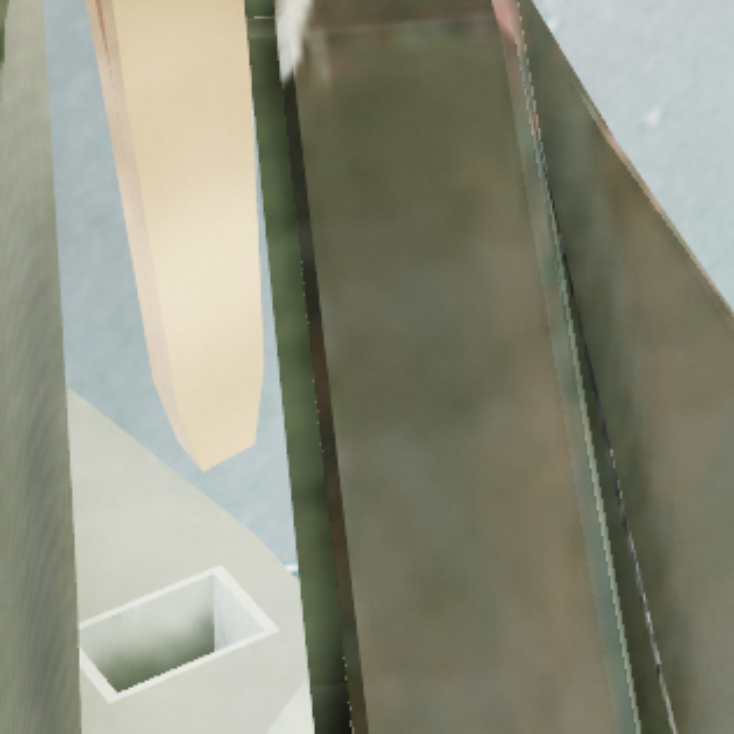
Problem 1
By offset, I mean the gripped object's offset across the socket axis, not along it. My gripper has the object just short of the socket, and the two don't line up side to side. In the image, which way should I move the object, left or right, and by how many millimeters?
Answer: Left, 3 mm

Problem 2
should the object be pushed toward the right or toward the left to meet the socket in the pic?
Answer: toward the left

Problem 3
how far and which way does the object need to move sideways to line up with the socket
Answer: 3 mm left

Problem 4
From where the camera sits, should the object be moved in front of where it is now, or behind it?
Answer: in front

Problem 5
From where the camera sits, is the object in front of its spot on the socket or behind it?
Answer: behind

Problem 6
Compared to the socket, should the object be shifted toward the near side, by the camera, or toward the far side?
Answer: Toward the near side, 3 mm.

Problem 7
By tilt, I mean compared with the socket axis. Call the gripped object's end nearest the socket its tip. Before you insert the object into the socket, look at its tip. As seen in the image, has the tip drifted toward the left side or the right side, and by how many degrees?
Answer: The right side, 4.1 degrees

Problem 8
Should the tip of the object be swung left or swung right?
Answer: It should be swung left.

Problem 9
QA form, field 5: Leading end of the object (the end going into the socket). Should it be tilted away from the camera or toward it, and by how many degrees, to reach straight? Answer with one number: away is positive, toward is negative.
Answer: -11.2°

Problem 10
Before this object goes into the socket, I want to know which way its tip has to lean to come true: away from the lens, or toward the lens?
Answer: Toward the lens

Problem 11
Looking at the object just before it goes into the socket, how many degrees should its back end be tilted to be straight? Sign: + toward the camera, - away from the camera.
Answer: -11.2°
